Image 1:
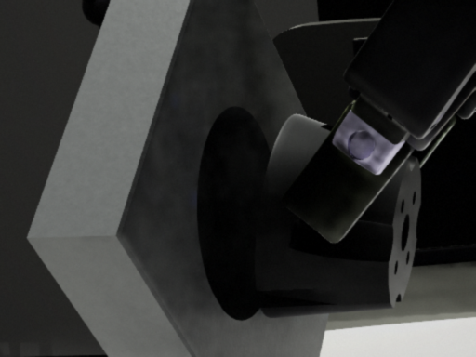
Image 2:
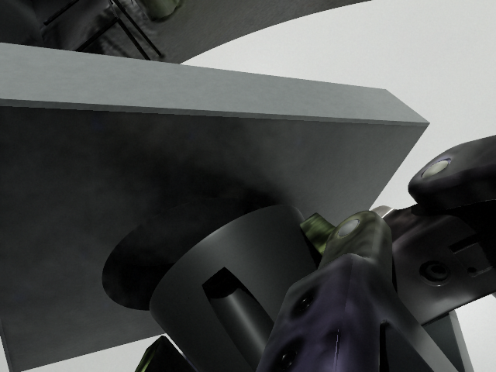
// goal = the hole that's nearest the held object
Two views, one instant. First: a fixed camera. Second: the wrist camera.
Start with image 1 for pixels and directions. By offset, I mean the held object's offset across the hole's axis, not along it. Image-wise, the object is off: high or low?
Low
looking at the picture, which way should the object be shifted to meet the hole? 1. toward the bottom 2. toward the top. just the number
2
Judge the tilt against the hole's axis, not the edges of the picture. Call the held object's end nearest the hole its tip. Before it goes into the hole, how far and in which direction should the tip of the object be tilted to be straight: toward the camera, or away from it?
7° away from the camera
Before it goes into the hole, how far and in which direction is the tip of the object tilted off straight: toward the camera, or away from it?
7° toward the camera
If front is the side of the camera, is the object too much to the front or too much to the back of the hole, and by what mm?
Too much to the back, 12 mm.
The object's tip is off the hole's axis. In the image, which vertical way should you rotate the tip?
Down
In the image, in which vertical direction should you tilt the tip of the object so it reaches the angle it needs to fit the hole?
Down
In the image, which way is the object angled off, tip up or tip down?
Tip up
